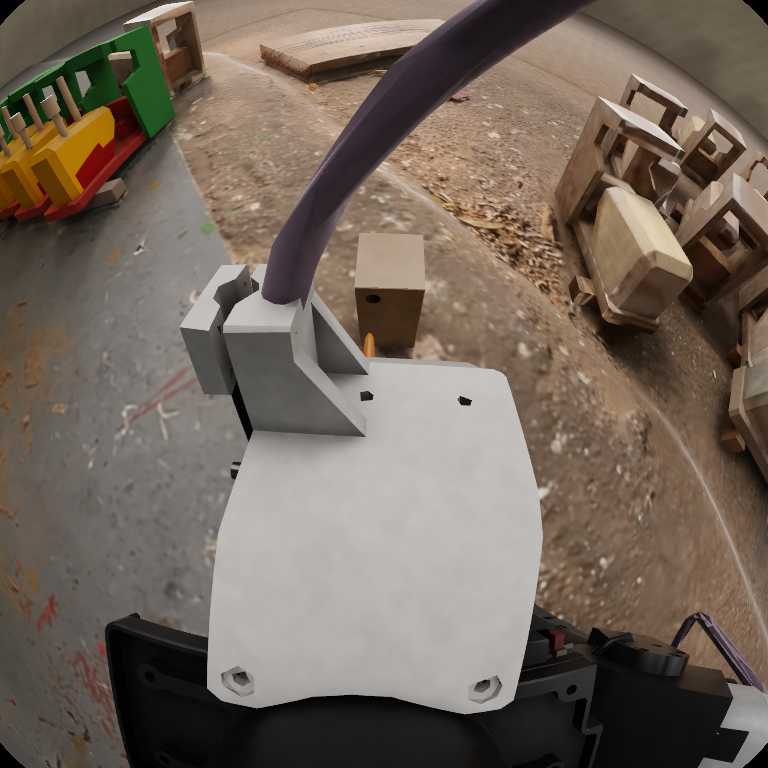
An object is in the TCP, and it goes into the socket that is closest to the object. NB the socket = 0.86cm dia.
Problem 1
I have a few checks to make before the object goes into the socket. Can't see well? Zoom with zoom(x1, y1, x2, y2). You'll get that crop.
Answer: zoom(320, 270, 420, 370)
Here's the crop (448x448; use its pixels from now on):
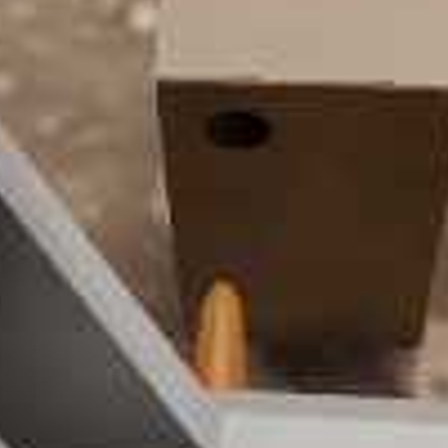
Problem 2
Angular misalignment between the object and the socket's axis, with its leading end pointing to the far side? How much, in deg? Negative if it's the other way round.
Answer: 7
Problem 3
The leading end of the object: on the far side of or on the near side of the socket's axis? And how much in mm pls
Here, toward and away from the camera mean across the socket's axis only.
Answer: Far side, 2 mm
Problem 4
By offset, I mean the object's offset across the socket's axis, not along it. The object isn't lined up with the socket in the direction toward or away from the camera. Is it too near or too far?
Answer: Too far
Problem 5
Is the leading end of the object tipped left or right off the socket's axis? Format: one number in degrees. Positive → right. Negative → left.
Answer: 0
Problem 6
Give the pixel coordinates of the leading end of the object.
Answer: (223, 287)
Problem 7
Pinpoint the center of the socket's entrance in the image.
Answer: (237, 130)
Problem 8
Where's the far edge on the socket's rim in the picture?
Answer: (236, 149)
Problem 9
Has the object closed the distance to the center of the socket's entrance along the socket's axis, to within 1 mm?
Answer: No
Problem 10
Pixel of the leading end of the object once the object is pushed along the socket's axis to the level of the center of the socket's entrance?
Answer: (231, 139)
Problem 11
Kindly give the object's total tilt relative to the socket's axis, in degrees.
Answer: 7°
